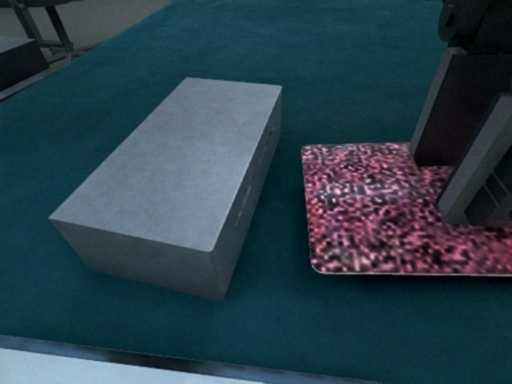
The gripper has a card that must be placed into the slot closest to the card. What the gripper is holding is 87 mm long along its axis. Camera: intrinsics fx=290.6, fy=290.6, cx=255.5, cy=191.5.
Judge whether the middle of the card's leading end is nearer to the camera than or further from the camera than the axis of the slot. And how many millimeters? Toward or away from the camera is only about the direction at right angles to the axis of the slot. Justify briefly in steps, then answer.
Leading end at (305, 194), slot at (258, 165)
Gap along the axis ≈ 17.9 mm
Pushed straight in, it lands at (253, 185)
Its miss has a component of 1.9 px nearer to the camera
Scale that way ≈ 0.59 px/mm
Offset = 1.9 / 0.59 = 3.2 mm
So: nearer, 3.2 mm

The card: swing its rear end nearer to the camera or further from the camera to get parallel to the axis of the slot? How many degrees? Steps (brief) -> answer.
If it were straight, the card would be seen about 88° from end-on
It's seen about 94° from end-on
Its rear end leans 94 - 88 = 6° further from the camera, so its leading end points nearer to the camera
So: nearer, 6°

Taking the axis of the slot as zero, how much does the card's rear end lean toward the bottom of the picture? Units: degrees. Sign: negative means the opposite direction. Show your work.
Leading end at (305, 194)
30 mm back along its center line: (399, 193)
If it were straight, that would be at (401, 209)
The difference has a component of 15.7 px toward the top of the picture
At about 3.16 px/mm, that's 15.7 / 3.16 = 5.0 mm
Its rear end leans asin(5.0 / 30) = 10° that way, so its leading end points toward the bottom of the picture
So: -10

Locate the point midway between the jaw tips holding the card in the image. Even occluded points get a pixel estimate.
(465, 169)

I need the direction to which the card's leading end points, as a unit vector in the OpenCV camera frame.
[-1.00, 0.01, 0.09]
